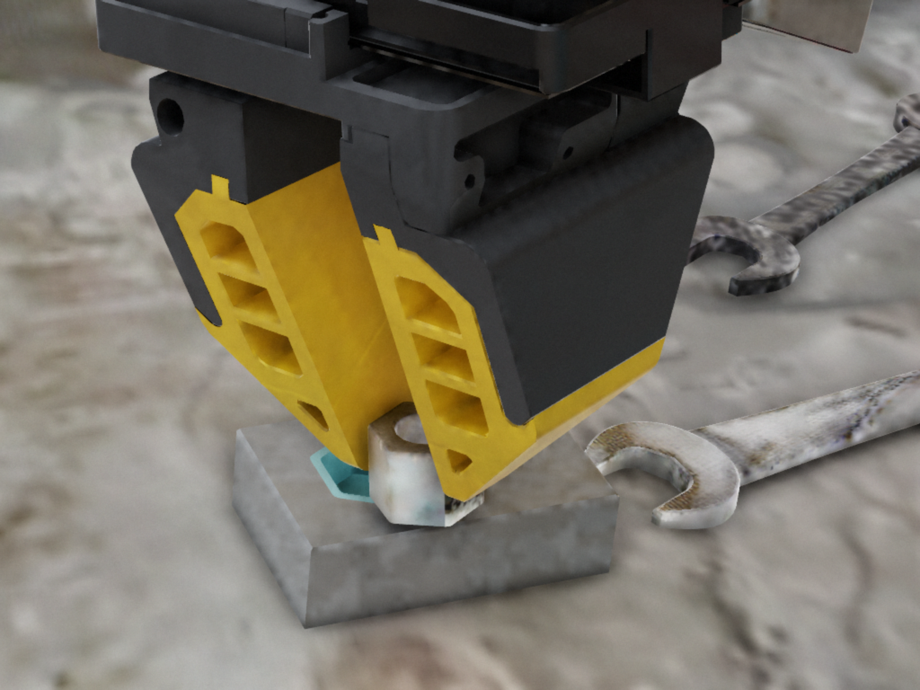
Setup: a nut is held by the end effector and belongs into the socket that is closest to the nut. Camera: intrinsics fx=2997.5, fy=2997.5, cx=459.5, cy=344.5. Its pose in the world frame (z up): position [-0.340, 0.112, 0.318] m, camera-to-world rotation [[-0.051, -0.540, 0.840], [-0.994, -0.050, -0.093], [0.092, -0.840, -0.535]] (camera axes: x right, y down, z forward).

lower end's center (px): x=426, y=498
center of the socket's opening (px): x=379, y=467
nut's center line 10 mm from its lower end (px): x=426, y=447
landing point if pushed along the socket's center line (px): x=425, y=511
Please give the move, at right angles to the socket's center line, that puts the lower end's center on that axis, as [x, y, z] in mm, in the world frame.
[12.5, 7.5, 0.0]
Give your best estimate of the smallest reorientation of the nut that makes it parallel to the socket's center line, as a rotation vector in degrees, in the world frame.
[5, -4, 0]
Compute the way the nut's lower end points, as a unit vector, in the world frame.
[-0.06, -0.09, -0.99]
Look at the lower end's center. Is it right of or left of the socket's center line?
right
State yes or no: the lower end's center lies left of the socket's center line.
no
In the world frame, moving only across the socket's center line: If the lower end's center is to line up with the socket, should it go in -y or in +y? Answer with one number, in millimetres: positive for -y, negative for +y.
-7.5
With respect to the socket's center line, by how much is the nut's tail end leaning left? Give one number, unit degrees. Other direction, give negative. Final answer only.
6
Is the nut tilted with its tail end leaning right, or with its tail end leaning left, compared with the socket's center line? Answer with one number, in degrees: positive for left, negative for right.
6
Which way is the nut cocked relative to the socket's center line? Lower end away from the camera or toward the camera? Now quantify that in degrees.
toward, 3°
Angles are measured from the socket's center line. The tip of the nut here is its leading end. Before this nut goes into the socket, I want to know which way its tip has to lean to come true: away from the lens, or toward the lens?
Away from the lens
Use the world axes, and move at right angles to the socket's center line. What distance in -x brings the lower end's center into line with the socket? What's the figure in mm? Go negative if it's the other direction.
-12.5
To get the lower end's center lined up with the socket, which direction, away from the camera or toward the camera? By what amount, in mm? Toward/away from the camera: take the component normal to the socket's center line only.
away, 11.8 mm
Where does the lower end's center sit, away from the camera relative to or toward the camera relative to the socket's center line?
toward
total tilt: 7°
